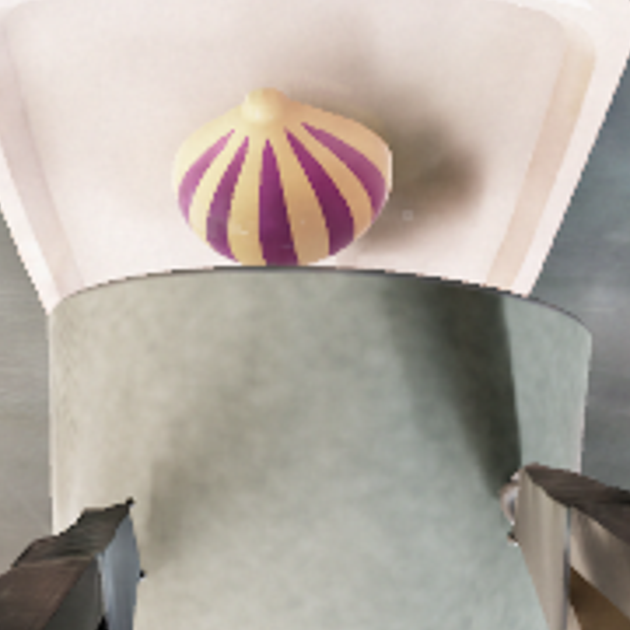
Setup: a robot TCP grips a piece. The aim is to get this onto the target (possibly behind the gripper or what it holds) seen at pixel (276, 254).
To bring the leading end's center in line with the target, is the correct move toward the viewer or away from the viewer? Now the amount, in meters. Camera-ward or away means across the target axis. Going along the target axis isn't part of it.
Away, 0.001 m
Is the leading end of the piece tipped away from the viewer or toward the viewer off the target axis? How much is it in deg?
Toward, 19 deg
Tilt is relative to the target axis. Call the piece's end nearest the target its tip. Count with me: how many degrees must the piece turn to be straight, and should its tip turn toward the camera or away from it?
19 degrees, away from the camera.
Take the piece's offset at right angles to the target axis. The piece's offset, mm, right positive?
11 mm
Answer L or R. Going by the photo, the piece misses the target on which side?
R
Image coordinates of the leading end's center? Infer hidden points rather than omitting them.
[319, 330]
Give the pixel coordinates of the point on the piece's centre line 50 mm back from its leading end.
[313, 546]
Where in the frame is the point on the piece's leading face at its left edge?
[56, 326]
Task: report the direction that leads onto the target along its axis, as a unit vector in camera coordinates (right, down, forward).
[0.02, -0.95, 0.32]
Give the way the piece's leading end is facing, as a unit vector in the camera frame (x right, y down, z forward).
[0.03, -1.00, 0.00]
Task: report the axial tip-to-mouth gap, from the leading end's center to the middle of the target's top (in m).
0.022 m
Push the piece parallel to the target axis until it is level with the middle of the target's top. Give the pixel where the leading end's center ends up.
[320, 254]
